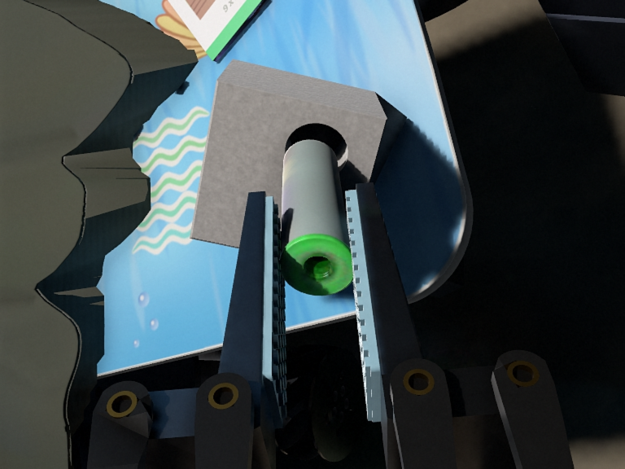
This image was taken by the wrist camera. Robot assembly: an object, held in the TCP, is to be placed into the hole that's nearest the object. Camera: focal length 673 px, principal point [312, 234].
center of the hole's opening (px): [316, 152]
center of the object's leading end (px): [310, 161]
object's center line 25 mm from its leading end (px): [311, 193]
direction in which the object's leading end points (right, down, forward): [-0.02, -0.51, 0.86]
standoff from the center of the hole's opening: 4 mm
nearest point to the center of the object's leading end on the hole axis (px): [316, 155]
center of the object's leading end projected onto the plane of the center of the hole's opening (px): [310, 158]
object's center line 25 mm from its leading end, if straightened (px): [310, 183]
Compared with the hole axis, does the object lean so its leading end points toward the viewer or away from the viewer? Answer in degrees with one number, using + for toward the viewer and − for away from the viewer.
8
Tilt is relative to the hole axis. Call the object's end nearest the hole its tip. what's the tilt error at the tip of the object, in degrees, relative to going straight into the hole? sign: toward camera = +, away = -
+8°
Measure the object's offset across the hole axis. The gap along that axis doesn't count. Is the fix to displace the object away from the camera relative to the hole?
No
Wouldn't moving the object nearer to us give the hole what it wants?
Yes
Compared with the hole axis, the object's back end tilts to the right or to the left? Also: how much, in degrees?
1° right
